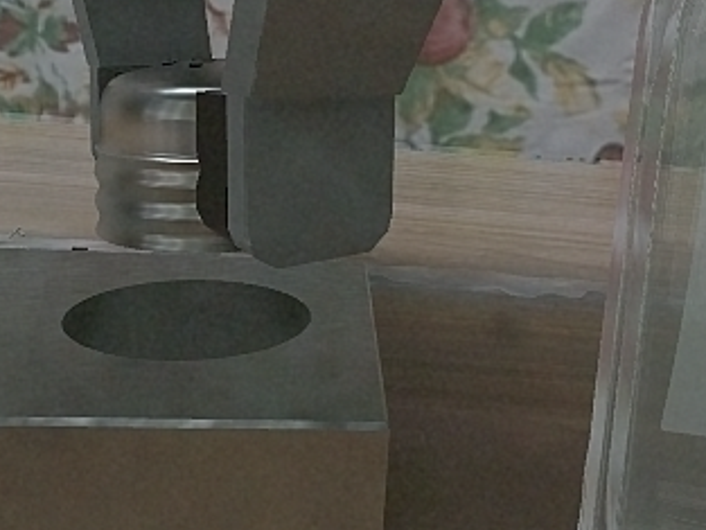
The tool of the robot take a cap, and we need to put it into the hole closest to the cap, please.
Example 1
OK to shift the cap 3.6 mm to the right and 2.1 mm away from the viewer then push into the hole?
Not yet. That move goes the wrong way. Tilt the cap's rear end 4 degrees to the right, pivoting on its leading end. Shift the cap 3.6 mm to the left and 2.1 mm away from the viewer. Then slide it straight in.

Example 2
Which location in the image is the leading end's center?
[222, 220]

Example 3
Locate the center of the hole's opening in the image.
[191, 314]

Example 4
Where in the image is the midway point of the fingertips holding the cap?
[216, 214]

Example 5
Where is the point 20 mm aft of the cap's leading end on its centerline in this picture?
[221, 76]

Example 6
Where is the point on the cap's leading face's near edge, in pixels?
[223, 252]

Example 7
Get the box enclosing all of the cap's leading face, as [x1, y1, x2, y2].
[95, 195, 341, 253]

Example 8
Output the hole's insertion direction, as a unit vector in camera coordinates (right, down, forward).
[-0.07, 0.99, 0.07]

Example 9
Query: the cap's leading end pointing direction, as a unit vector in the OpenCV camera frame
[-0.02, 0.99, 0.10]

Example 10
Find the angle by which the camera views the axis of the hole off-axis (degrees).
71 degrees

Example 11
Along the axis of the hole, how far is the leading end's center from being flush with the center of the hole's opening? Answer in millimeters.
14.1 mm

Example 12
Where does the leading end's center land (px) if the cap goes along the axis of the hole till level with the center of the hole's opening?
[217, 319]

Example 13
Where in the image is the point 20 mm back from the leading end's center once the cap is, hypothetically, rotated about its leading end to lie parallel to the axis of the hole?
[230, 76]
